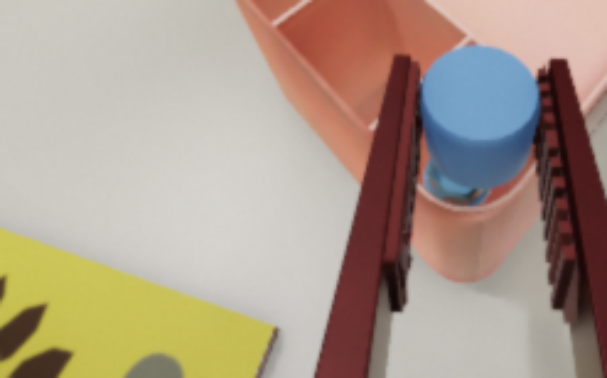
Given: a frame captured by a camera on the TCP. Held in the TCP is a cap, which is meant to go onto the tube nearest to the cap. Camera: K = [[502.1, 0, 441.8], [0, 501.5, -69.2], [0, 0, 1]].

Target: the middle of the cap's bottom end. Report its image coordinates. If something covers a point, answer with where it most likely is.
(477, 142)
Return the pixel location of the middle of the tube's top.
(459, 165)
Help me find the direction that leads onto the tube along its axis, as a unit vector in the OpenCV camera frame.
[0.01, 0.68, 0.73]
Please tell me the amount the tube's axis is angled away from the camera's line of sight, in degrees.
18
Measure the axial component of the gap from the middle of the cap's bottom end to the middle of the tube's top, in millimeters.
44.8
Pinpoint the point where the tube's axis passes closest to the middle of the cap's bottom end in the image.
(461, 106)
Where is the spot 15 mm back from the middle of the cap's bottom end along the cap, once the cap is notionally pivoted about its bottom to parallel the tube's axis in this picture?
(480, 117)
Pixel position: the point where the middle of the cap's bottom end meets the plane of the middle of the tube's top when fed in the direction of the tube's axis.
(471, 195)
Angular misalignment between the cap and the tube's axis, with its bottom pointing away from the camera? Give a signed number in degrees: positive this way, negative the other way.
-12
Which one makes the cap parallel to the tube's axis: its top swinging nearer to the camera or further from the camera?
Nearer
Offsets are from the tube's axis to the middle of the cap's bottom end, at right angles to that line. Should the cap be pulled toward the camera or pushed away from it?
pushed
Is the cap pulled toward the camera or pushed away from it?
pulled
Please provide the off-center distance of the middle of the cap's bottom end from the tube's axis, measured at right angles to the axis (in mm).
10.1
